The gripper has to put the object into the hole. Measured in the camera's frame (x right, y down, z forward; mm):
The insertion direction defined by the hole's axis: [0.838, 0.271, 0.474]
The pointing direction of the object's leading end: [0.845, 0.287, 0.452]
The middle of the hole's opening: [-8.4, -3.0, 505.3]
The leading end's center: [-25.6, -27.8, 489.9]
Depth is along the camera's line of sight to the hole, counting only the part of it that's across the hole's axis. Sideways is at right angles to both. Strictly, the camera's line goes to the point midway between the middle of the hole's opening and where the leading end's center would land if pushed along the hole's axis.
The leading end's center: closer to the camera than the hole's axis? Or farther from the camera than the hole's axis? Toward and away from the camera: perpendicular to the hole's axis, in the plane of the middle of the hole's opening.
closer
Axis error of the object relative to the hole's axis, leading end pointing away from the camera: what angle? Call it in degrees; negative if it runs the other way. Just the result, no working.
-1
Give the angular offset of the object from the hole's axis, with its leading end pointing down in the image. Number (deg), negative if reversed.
+1
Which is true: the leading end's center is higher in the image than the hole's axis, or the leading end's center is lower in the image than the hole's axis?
higher
